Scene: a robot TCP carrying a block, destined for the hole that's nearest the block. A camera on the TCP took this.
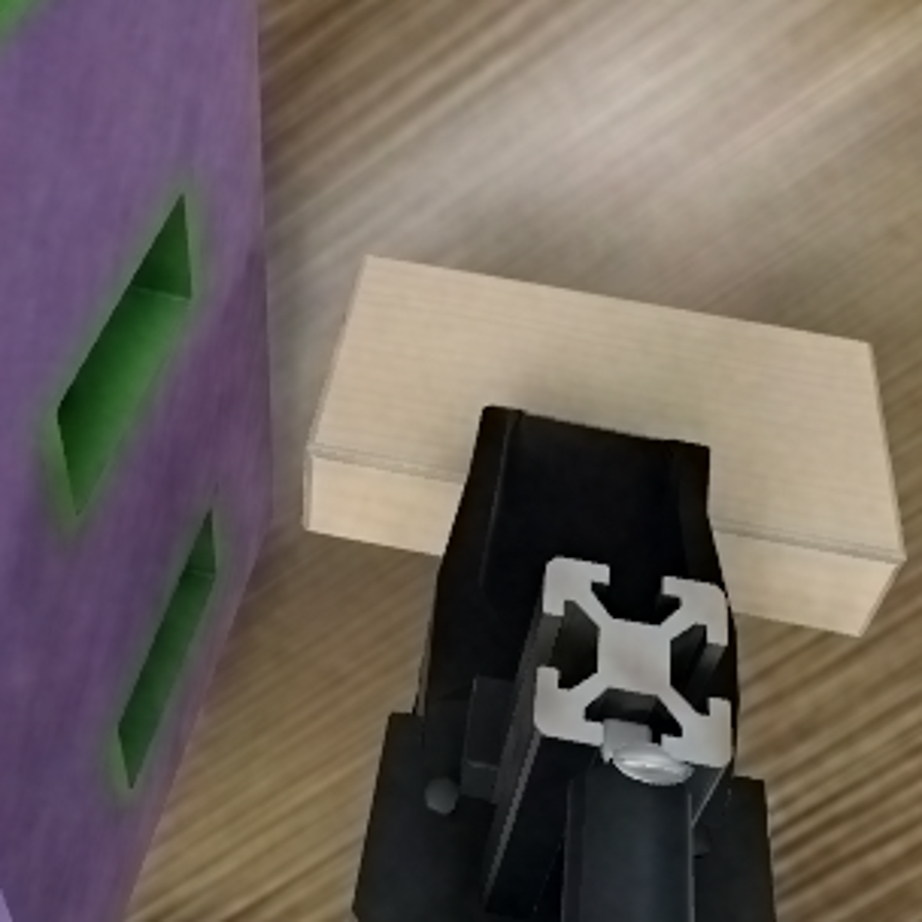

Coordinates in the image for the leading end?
[332, 385]

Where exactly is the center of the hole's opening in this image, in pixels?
[133, 346]

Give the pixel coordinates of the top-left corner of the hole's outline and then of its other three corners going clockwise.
[183, 190], [192, 299], [77, 522], [55, 409]

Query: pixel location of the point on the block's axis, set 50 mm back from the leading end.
[770, 466]

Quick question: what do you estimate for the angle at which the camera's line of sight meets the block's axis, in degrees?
83.8 degrees

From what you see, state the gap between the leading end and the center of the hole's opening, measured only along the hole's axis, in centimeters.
1.7 cm

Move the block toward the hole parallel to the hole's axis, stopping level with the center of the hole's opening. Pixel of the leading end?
[187, 356]

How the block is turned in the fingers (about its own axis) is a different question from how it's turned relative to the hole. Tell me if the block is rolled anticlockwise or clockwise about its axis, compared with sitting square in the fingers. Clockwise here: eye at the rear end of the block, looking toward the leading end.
Clockwise

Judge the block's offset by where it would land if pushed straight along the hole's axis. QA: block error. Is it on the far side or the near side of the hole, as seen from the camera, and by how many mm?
Far side, 19 mm

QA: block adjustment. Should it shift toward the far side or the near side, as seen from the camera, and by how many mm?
Near side, 19 mm

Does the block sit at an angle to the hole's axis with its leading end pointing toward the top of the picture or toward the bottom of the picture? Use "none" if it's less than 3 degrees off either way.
none

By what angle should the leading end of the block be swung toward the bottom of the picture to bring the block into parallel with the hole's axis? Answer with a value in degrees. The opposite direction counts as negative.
-0.8

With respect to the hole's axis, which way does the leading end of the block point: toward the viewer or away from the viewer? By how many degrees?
Toward, 3.6 degrees

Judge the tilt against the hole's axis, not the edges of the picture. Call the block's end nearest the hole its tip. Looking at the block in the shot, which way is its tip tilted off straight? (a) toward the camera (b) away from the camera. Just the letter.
a

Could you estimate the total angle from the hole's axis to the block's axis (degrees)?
3.7 degrees

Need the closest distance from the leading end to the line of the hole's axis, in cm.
1.9 cm
